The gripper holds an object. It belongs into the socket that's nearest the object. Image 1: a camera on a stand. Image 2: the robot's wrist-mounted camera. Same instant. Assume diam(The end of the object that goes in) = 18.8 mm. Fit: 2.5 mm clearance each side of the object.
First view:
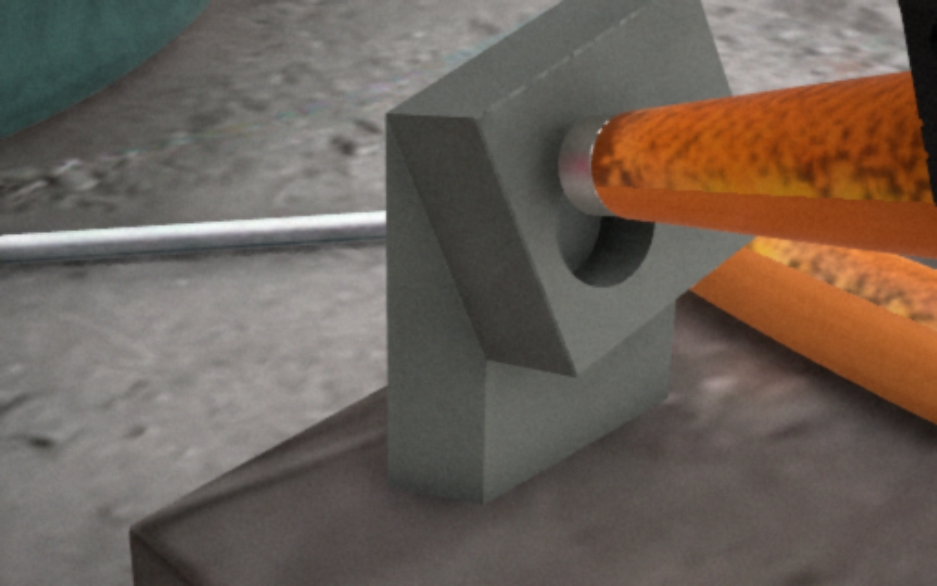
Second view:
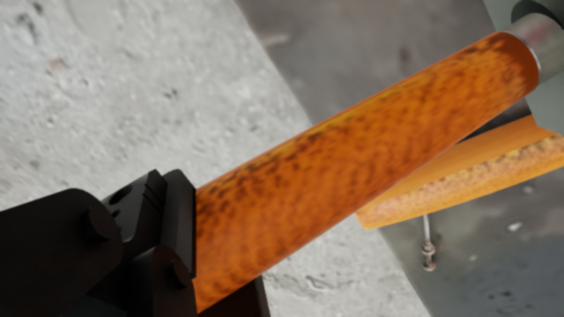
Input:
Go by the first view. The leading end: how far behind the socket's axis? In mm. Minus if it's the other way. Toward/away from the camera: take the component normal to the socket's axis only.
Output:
-9.3

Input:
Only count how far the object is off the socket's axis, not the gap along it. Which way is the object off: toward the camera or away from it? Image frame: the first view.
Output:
Toward the camera, 9.3 mm.

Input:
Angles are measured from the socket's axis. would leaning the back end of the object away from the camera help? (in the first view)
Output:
yes

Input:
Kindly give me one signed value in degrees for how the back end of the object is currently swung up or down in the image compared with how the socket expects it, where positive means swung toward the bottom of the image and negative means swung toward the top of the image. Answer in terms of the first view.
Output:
-3°

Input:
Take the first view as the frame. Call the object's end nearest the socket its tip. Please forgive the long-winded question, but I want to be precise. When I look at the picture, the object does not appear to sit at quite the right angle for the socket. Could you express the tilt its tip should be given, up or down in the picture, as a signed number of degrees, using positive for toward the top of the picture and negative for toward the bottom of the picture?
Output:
+3°
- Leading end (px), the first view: [592, 165]
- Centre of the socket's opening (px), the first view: [606, 221]
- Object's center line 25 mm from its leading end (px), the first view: [686, 164]
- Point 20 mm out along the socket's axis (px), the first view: [684, 229]
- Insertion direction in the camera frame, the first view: [-0.61, -0.10, 0.78]
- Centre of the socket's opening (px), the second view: [539, 36]
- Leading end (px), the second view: [549, 40]
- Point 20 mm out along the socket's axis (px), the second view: [477, 73]
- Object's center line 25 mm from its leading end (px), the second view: [465, 89]
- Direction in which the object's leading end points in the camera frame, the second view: [0.86, -0.51, -0.04]
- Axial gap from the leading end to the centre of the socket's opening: 5.4 mm
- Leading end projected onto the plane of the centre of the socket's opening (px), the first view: [572, 163]
